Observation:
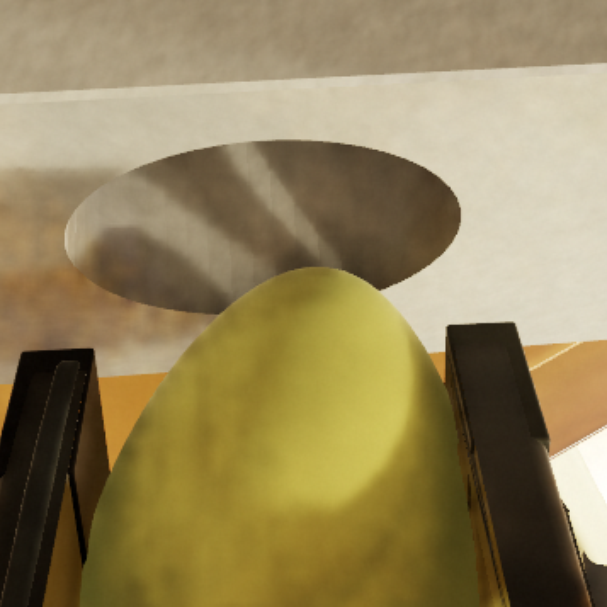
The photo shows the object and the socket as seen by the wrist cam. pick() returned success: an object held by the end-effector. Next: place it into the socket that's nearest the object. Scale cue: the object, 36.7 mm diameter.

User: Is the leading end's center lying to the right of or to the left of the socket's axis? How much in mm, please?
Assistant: Right, 6 mm
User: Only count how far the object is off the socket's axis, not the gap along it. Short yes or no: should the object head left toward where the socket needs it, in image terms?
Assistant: Yes
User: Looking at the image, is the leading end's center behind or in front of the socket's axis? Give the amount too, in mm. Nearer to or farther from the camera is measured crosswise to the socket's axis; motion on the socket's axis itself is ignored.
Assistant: Behind, 9 mm
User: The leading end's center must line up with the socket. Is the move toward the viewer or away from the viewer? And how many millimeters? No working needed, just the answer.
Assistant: Toward, 9 mm
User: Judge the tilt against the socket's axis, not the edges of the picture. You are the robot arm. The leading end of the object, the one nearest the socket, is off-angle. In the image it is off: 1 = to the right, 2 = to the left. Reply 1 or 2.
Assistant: 1
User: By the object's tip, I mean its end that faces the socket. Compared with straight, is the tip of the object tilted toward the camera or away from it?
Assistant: The tip is tilted 3° away from the camera.
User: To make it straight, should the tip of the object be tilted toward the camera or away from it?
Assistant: The tip should be tilted 3° toward the camera.
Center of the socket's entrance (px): [266, 238]
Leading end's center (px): [326, 275]
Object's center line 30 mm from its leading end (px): [289, 568]
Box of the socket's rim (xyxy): [64, 140, 461, 314]
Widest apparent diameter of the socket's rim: 397 px
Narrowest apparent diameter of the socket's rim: 173 px
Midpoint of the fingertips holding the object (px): [277, 426]
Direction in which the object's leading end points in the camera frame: [0.09, -0.82, 0.56]
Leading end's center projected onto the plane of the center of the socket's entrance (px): [326, 271]
